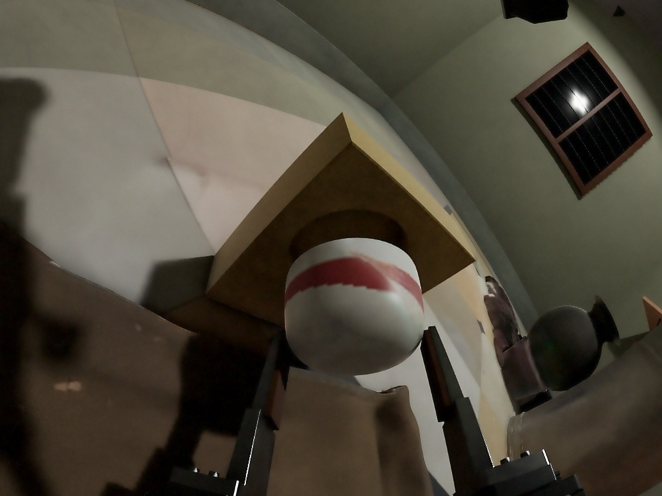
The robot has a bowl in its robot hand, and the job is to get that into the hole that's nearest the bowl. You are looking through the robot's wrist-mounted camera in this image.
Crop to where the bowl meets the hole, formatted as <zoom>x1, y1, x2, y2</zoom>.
<zoom>250, 200, 470, 420</zoom>
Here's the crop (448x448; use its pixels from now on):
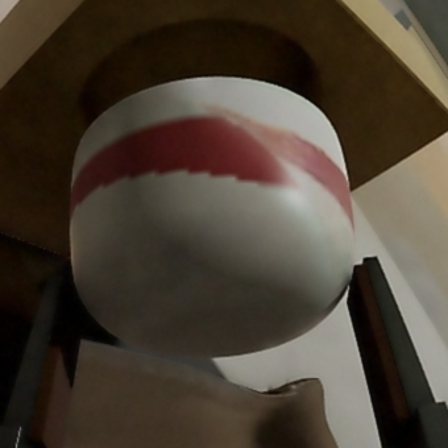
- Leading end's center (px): x=207, y=170
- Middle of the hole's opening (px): x=201, y=116
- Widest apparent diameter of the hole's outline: 248 px
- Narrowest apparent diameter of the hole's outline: 167 px
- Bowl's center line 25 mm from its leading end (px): x=213, y=244
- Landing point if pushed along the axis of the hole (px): x=199, y=117
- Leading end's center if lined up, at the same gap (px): x=209, y=168

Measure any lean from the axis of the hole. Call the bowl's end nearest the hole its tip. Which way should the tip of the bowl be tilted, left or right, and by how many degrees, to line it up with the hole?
Left, 3 degrees
